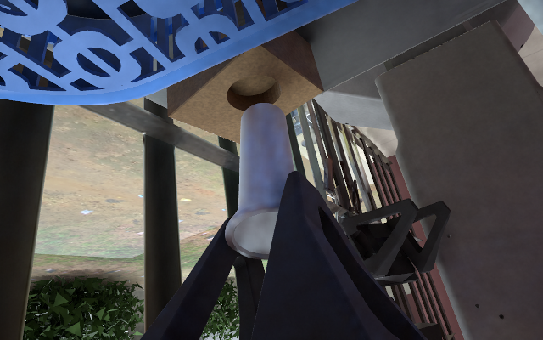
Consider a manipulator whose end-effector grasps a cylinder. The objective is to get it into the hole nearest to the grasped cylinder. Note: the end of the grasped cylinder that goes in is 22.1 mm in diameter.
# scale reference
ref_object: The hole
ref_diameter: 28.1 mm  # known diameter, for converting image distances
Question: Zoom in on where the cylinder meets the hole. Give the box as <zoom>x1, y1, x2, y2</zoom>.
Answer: <zoom>140, 60, 410, 330</zoom>
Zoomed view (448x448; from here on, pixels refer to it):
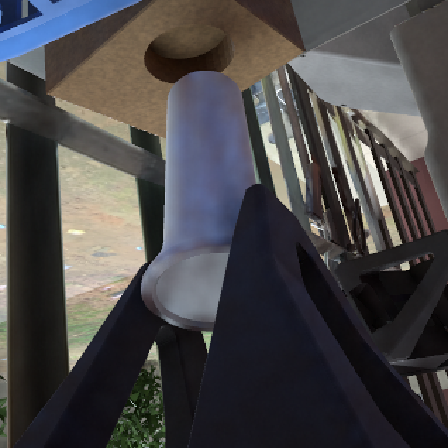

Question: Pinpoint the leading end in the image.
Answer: [205, 101]

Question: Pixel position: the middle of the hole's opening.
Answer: [189, 56]

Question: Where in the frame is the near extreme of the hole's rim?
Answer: [183, 25]

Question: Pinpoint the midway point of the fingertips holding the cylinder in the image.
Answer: [215, 240]

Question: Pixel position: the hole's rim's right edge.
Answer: [234, 48]

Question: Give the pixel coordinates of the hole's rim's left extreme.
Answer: [144, 65]

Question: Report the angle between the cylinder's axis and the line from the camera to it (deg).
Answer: 36

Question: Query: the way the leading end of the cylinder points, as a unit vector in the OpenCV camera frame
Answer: [-0.06, -0.70, 0.71]

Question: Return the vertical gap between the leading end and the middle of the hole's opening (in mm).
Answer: 17.2

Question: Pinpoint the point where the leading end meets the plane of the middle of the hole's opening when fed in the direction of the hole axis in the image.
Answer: [196, 55]

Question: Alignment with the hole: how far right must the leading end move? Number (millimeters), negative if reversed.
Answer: -2.0

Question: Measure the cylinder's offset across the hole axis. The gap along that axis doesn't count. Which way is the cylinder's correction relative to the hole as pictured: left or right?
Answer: Left

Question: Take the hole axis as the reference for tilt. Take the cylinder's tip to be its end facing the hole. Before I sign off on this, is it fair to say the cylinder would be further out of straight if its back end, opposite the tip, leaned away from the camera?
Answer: No

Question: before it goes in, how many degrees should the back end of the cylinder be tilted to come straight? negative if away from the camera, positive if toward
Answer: -21°

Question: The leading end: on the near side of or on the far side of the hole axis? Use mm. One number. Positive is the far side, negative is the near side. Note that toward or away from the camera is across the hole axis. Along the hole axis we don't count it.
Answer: -0.1

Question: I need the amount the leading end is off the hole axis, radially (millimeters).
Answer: 2.1
